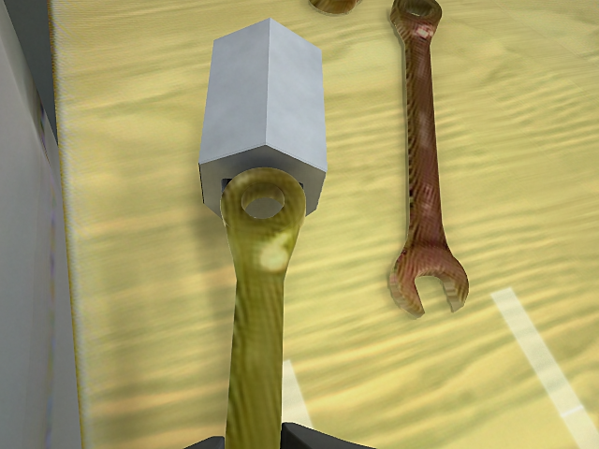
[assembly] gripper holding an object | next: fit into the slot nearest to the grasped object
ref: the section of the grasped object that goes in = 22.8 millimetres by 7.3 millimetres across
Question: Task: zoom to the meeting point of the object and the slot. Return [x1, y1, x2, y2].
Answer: [80, 50, 440, 410]
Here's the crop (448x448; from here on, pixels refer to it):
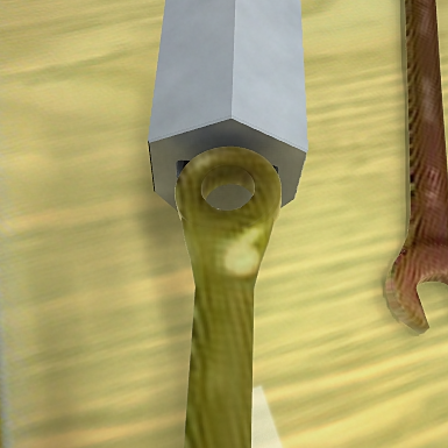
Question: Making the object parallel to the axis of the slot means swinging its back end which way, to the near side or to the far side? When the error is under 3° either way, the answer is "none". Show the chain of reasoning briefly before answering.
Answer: Leading end at [230, 154]
50 mm back along its center line: [222, 372]
If it were straight, that would be at [223, 374]
The difference has a component of 1.3 px to the near side
At about 1.44 px/mm, that's 1.3 / 1.44 = 0.9 mm
Its back end leans asin(0.9 / 50) = 1° that way, so its leading end points to the far side
=> none
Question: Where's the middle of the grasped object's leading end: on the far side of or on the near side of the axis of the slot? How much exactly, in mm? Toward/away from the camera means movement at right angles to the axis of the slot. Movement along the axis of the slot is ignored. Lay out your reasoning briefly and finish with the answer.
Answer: Leading end at [230, 154], slot at [227, 173]
Gap along the axis ≈ 0.5 mm
Pushed straight in, it lands at [230, 152]
Its miss has a component of 21.1 px to the near side
Scale that way ≈ 2.48 px/mm
Offset = 21.1 / 2.48 = 8.5 mm
=> near side, 8.5 mm
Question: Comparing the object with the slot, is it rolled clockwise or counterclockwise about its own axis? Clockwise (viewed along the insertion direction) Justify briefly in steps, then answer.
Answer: Across its leading end, its midline runs from [205, 154] to [255, 153]
Matched to the slot, that would run from [205, 152] to [255, 155]
So it's rolled about 6° counterclockwise
=> counterclockwise
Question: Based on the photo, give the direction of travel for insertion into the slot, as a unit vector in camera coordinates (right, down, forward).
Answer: [-0.01, -0.87, 0.50]
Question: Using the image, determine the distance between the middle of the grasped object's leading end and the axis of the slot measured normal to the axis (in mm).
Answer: 8.5 mm
